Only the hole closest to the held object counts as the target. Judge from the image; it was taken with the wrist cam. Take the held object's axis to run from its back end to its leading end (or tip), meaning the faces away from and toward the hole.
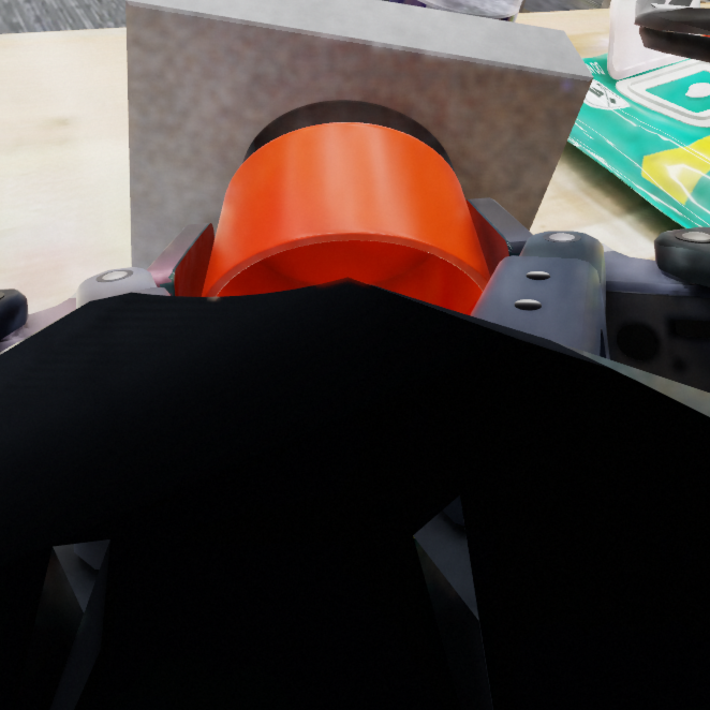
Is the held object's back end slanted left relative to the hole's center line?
no

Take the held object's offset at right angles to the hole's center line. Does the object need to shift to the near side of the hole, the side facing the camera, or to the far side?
far

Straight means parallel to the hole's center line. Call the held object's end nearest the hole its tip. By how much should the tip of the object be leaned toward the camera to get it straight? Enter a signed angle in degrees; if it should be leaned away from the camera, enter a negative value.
-4°

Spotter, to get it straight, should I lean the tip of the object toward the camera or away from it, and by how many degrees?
Away from the camera, 4°

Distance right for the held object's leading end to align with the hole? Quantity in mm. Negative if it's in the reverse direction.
0.6

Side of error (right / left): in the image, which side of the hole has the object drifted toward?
Left
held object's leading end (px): [343, 208]
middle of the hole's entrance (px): [347, 190]
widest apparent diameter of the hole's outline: 216 px
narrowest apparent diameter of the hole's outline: 165 px
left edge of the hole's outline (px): [240, 180]
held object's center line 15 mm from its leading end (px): [345, 258]
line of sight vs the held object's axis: 48 degrees
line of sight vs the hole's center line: 42 degrees
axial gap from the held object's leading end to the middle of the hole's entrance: 17.2 mm
